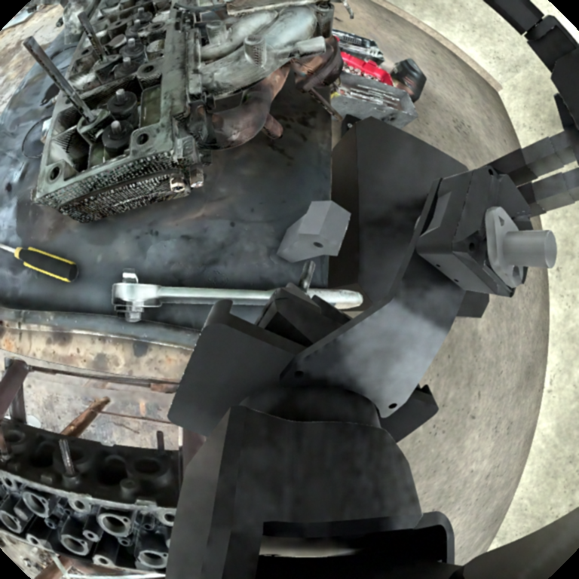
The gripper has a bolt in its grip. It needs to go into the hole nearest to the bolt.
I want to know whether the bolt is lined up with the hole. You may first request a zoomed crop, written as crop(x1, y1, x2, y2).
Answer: crop(250, 210, 350, 310)
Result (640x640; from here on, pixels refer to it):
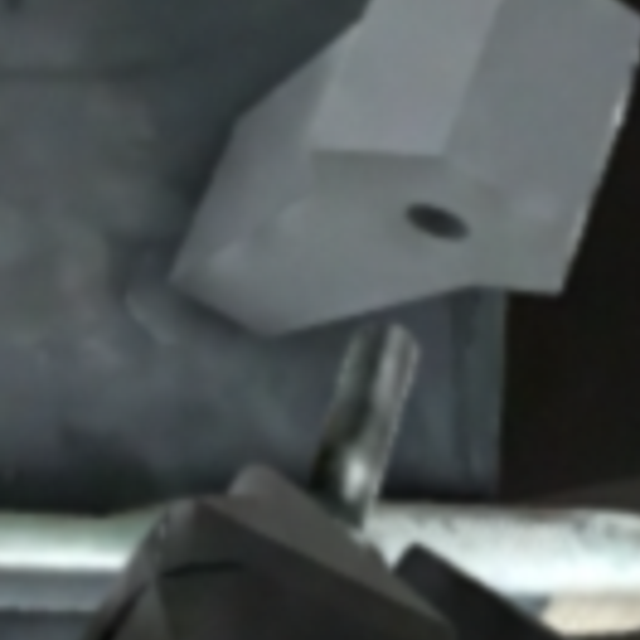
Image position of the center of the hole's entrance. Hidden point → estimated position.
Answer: (437, 222)
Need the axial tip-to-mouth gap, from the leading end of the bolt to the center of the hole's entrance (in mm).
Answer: 18.5
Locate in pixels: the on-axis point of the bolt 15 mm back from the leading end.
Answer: (357, 436)
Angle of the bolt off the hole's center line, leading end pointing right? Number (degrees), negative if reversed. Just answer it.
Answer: -3
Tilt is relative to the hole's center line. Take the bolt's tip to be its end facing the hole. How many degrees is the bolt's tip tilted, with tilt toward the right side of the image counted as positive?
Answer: -3°
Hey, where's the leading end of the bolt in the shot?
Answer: (385, 344)
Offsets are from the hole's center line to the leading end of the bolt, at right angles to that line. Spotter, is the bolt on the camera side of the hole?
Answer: Yes
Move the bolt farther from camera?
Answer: Yes
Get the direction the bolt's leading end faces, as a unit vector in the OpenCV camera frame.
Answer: [0.26, -0.75, 0.60]
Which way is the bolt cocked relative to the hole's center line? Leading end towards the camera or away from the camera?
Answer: Away
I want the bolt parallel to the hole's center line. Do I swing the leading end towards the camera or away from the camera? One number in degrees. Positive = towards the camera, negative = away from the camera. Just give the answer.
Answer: 25
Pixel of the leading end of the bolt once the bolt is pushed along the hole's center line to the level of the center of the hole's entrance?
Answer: (438, 211)
